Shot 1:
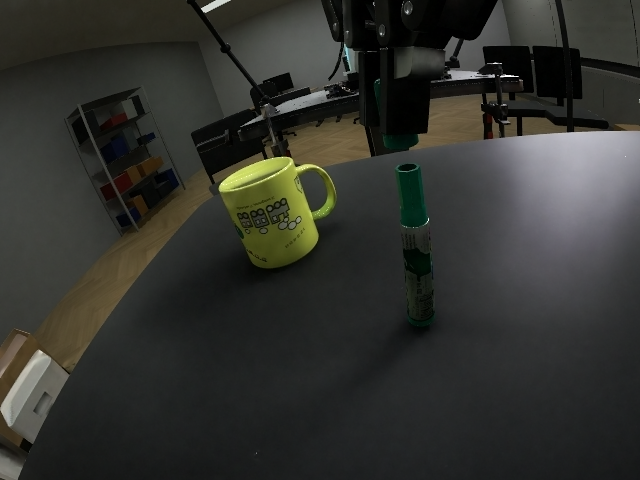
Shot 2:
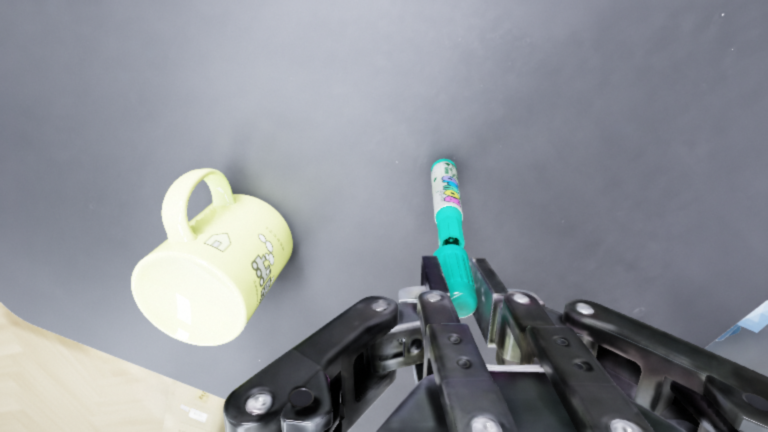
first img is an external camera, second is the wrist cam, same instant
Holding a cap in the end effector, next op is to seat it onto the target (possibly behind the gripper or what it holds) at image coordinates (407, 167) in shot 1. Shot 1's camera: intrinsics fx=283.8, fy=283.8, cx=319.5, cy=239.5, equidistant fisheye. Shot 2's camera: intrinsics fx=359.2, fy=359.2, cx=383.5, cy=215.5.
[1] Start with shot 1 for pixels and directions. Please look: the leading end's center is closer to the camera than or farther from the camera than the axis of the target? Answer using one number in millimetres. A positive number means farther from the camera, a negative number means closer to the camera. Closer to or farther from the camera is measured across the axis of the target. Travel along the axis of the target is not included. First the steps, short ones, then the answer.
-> Shot 1: leading end at (401, 142), target at (407, 167)
Shot 2: leading end at (449, 259), target at (451, 245)
Let g be the gap along the axis, d the offset away from shot 1's camera, and s the offset to the right in shot 1
s ≈ -1.0 mm
In shot 1 it looks 12.3 mm out along the axis: 0.93 g + 0.36 d = 12.3
In shot 2 it looks -1.8 mm across the axis (right is positive): -0.76 d + 0.65 s = -1.8
Solving: g = 12.6 mm, d = 1.5 mm
Answer: 1.5

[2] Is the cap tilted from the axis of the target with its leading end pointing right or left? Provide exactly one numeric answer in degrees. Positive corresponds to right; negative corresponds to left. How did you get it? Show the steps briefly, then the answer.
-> Leading end at (401, 142)
10 mm back along its center line: (397, 123)
If it were straight, that would be at (397, 123)
The difference has a component of 0.0 px right
At about 2.07 px/mm, that's 0.0 / 2.07 = 0.0 mm
Its tail end leans asin(0.0 / 10) = 0° that way
Answer: 0
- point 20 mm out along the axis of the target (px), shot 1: (401, 129)
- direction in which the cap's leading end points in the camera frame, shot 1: [0.29, 0.75, 0.59]
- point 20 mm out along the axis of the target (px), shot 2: (454, 267)
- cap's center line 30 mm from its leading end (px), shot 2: (458, 302)
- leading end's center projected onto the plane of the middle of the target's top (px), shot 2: (448, 245)
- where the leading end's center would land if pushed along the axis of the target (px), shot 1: (405, 166)
